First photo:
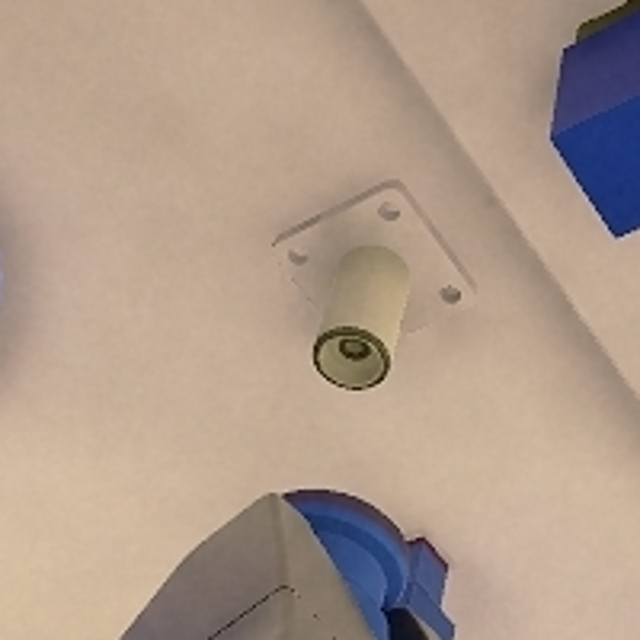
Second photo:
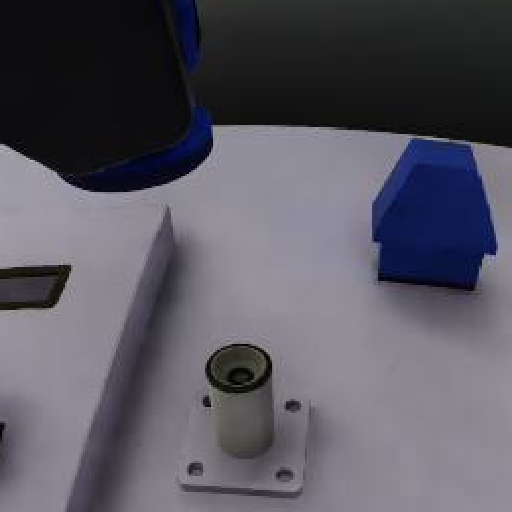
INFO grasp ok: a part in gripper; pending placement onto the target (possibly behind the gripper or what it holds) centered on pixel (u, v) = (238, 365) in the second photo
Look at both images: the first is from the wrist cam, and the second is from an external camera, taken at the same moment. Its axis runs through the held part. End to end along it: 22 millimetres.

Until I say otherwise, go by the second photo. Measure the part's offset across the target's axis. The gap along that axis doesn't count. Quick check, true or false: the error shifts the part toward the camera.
True

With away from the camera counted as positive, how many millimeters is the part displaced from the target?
-1.1 mm

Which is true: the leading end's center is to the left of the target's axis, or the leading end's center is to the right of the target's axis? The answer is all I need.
Left

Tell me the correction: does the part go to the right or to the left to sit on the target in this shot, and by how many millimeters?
To the right, 7.3 millimeters

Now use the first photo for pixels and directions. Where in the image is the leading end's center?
(331, 542)

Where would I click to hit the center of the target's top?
(350, 361)

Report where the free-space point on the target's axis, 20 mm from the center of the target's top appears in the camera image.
(315, 494)

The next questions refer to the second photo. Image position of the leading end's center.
(134, 154)

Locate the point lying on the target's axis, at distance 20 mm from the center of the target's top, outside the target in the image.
(225, 236)

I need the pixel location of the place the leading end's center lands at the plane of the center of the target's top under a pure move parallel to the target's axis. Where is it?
(181, 380)

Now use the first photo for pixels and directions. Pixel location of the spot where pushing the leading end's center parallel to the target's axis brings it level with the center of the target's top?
(387, 318)
